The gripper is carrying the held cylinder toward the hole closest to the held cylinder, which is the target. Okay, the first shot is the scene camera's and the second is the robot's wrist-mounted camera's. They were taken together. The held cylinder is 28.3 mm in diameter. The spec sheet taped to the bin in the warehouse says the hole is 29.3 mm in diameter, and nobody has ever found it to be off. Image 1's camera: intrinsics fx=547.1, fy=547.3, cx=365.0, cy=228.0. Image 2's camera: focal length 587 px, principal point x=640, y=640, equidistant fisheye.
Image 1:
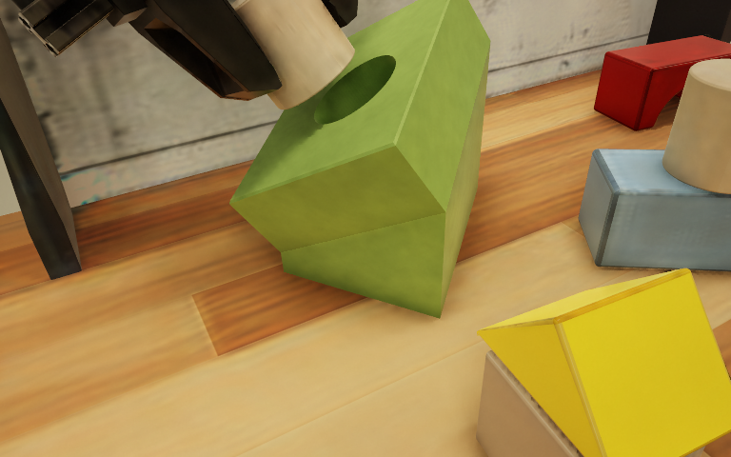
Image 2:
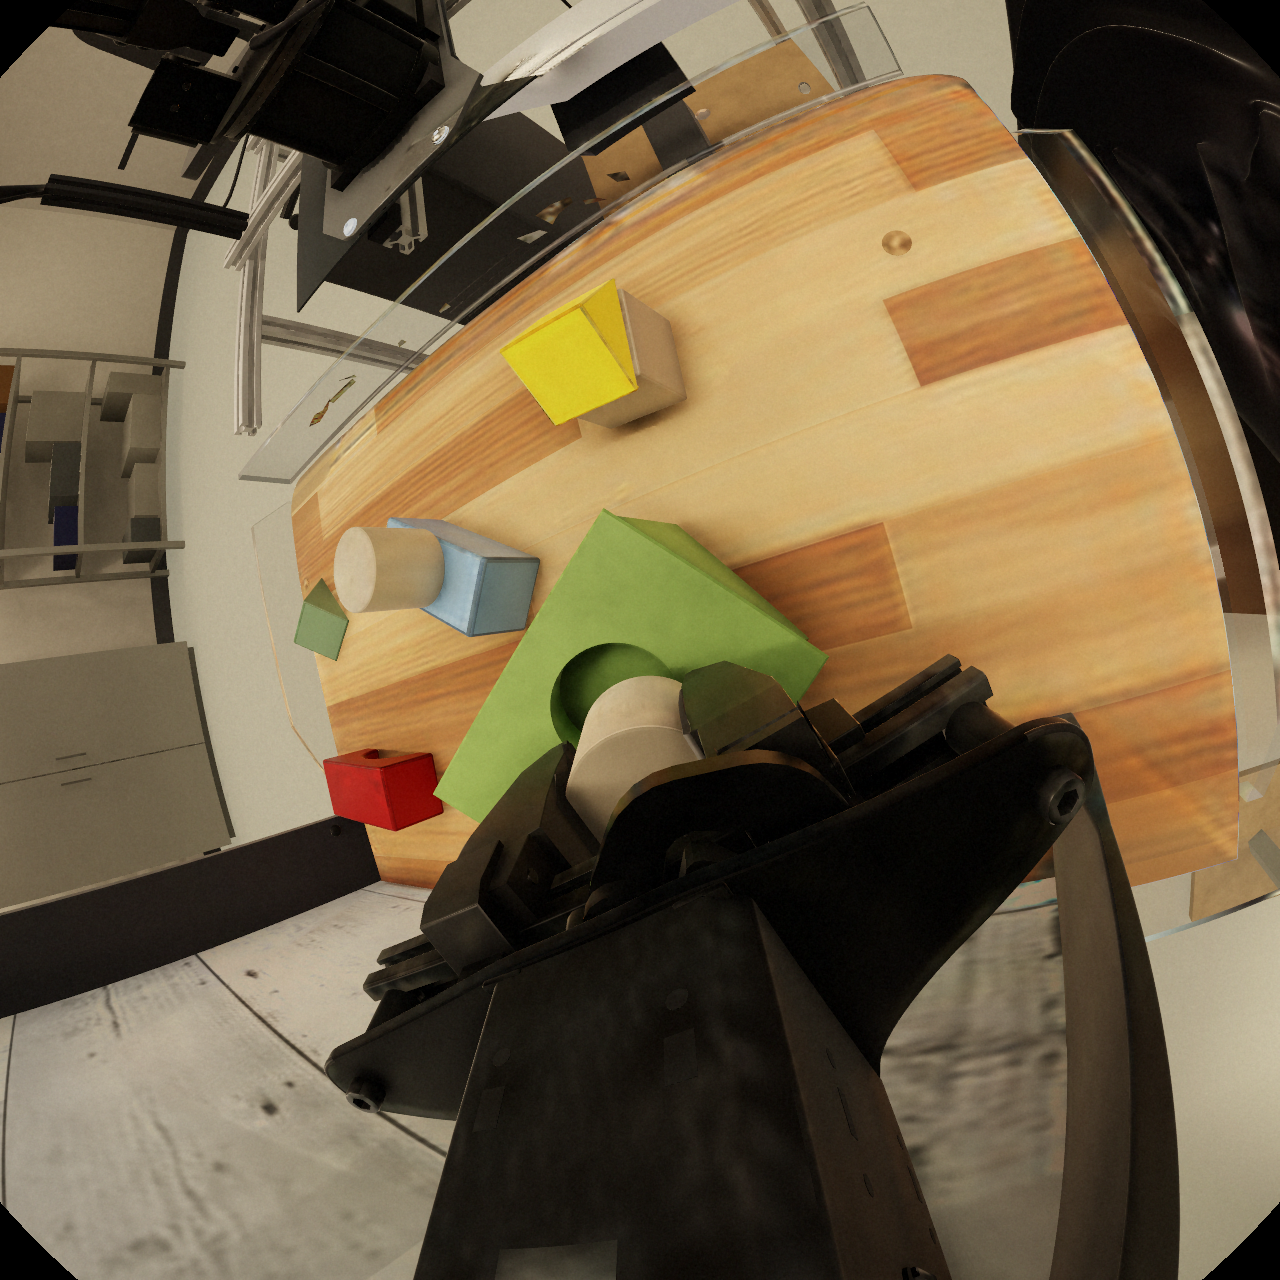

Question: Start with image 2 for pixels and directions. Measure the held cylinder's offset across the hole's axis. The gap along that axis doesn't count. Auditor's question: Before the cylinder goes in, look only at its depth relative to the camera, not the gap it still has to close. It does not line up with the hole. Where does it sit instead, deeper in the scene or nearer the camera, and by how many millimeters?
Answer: Deeper in the scene, 4.7 mm
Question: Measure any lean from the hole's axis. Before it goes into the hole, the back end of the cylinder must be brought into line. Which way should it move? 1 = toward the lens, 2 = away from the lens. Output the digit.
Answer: 1
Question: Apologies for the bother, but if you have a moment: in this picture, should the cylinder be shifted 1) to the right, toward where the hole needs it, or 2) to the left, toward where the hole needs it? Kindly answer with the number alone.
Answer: 2
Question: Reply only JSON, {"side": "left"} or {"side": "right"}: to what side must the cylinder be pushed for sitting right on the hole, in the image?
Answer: {"side": "left"}
